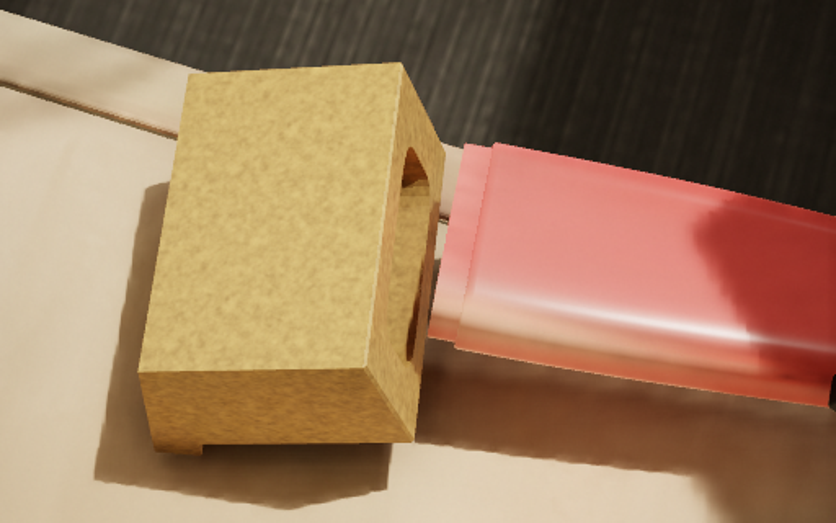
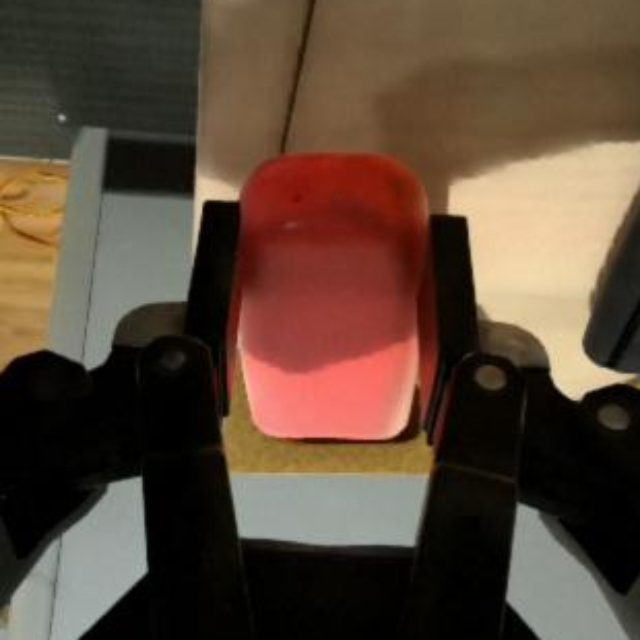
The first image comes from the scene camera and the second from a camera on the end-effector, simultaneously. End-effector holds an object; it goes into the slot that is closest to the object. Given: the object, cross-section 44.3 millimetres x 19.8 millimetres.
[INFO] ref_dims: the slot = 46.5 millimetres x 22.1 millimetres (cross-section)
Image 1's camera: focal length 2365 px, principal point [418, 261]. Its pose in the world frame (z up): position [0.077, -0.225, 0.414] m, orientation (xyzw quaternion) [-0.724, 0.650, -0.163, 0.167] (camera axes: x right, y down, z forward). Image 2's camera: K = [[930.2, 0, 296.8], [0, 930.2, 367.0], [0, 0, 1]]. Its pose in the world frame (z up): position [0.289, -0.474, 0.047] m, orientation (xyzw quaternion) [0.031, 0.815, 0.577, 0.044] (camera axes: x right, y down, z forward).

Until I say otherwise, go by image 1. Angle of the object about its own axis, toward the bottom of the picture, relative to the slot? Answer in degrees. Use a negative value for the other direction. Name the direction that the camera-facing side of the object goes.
0
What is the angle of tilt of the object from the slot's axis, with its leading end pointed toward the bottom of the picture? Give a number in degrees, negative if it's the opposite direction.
-13
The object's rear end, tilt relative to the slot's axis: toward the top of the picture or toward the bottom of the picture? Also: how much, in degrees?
13° down
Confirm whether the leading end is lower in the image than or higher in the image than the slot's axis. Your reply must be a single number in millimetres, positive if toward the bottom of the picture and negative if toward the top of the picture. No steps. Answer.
-3.5
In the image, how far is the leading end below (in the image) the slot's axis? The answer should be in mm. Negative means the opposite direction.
-3.5
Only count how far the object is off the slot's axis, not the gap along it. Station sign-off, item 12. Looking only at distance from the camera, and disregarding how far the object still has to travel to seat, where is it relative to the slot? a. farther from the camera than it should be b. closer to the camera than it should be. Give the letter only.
a
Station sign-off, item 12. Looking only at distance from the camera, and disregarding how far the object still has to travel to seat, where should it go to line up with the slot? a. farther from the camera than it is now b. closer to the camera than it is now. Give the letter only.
b
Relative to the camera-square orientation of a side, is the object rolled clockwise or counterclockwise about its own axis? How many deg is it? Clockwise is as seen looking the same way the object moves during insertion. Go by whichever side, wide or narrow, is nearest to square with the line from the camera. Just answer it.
27° clockwise
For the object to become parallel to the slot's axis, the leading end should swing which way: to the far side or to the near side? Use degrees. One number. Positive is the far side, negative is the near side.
16
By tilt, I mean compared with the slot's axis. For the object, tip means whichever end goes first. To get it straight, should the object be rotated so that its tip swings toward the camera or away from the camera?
Away from the camera
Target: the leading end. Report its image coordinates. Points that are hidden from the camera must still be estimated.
[444, 239]
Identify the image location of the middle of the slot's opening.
[409, 256]
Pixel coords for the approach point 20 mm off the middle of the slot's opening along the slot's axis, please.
[500, 253]
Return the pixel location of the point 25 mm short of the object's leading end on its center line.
[560, 261]
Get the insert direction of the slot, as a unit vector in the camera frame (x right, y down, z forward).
[-0.96, 0.03, 0.27]
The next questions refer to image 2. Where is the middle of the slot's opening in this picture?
[344, 409]
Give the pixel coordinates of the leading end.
[330, 409]
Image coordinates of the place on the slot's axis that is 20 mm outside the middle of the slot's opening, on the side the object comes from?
[340, 407]
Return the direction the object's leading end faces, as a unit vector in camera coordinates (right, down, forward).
[0.03, 0.39, 0.92]
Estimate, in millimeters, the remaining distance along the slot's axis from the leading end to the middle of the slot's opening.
7.6 mm
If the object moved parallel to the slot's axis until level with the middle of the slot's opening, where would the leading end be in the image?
[332, 410]
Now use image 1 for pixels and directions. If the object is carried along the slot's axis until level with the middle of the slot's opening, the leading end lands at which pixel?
[410, 240]
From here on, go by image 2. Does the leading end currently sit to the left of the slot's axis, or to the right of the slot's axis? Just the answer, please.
Left
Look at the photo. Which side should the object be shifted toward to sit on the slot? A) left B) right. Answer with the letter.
B
